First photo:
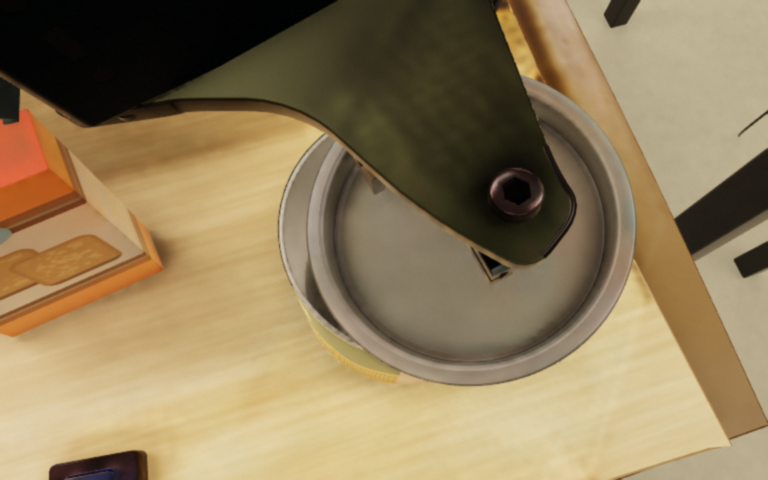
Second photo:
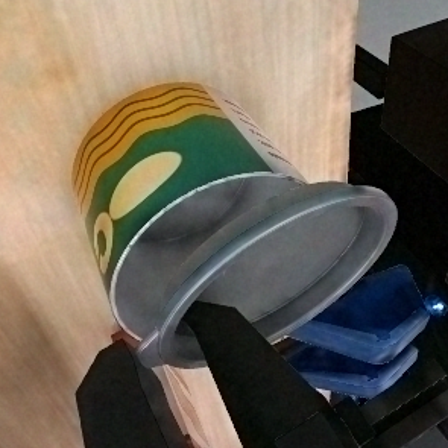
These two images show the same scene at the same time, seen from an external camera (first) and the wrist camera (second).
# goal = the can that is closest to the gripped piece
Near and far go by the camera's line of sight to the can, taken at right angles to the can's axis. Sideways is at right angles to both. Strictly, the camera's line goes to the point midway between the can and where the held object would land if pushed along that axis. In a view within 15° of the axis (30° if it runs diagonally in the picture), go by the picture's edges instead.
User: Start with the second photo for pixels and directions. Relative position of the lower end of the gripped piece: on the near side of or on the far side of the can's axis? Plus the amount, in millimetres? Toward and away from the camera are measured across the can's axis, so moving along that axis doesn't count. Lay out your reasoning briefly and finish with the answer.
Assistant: The second photo: leading end at (265, 263), can at (227, 270)
The first photo: leading end at (465, 227), can at (415, 222)
Let g be the gap along the axis, d the offset away from the second photo's camera, and s the offset to the right in the second photo
s ≈ 9.5 mm
In the second photo it looks 3.5 mm out along the axis: 0.79 g + 0.61 d - 0.03 s = 3.5
In the first photo it looks 0.9 mm out along the axis: 0.37 g - 0.65 d - 0.66 s = 0.9
Solving: g = 9.2 mm, d = -5.8 mm
Answer: 5.8 mm to the near side

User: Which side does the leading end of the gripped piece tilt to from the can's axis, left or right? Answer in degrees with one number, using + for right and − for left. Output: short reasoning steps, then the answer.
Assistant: Leading end at (265, 263)
10 mm back along its center line: (286, 295)
If it were straight, that would be at (284, 292)
The difference has a component of 0.4 px right
At about 4.15 px/mm, that's 0.4 / 4.15 = 0.1 mm
Its rear end leans asin(0.1 / 10) = 1° that way, so its leading end points left
Answer: -1

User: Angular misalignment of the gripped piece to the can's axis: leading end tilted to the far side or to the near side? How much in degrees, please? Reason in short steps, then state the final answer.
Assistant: Leading end at (265, 263)
10 mm back along its center line: (286, 295)
If it were straight, that would be at (284, 292)
The difference has a component of 5.1 px to the far side
At about 2.26 px/mm, that's 5.1 / 2.26 = 2.3 mm
Its rear end leans asin(2.3 / 10) = 13° that way, so its leading end points to the near side
Answer: 13° to the near side

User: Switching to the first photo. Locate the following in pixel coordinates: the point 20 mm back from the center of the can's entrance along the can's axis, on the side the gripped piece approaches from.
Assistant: (422, 186)

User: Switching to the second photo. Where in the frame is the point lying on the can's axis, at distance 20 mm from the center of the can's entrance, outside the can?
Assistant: (259, 326)

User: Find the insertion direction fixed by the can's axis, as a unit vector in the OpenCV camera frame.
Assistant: [-0.40, -0.60, 0.69]

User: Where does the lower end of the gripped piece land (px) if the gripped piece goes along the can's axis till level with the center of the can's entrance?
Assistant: (249, 239)

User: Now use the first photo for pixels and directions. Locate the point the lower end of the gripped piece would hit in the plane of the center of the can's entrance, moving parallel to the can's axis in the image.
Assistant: (459, 241)
